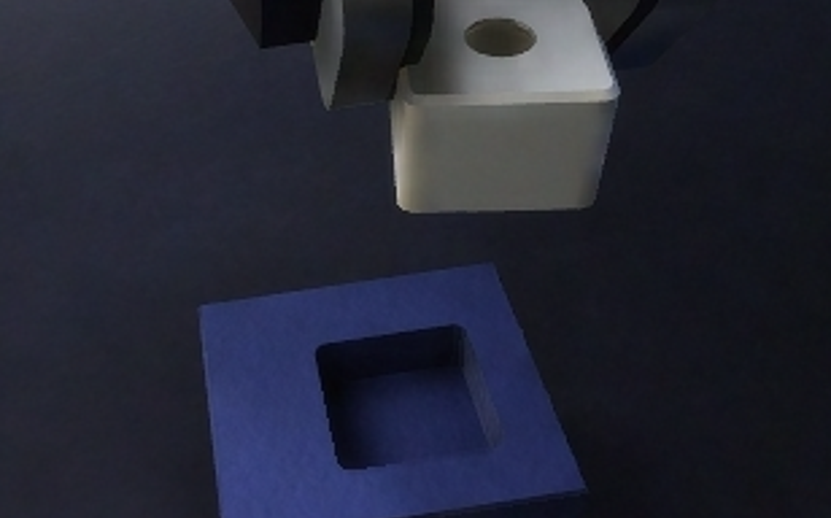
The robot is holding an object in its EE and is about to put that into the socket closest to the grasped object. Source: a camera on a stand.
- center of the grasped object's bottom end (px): (485, 153)
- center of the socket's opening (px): (405, 393)
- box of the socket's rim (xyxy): [312, 322, 508, 472]
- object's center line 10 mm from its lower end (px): (497, 58)
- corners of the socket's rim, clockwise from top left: (312, 345), (463, 322), (508, 446), (339, 472)
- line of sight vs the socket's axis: 39 degrees
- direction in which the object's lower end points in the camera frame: [0.06, 0.67, 0.74]
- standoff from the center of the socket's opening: 27.4 mm
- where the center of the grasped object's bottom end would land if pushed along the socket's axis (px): (466, 353)

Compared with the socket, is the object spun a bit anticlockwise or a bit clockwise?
clockwise

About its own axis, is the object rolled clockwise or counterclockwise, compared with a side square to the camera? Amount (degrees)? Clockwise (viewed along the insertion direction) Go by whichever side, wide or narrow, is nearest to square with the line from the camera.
counterclockwise, 11 degrees

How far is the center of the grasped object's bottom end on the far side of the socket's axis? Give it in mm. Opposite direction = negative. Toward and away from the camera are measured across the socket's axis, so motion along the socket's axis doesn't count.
6.2

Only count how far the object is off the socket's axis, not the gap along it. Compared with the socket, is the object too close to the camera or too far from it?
Too far
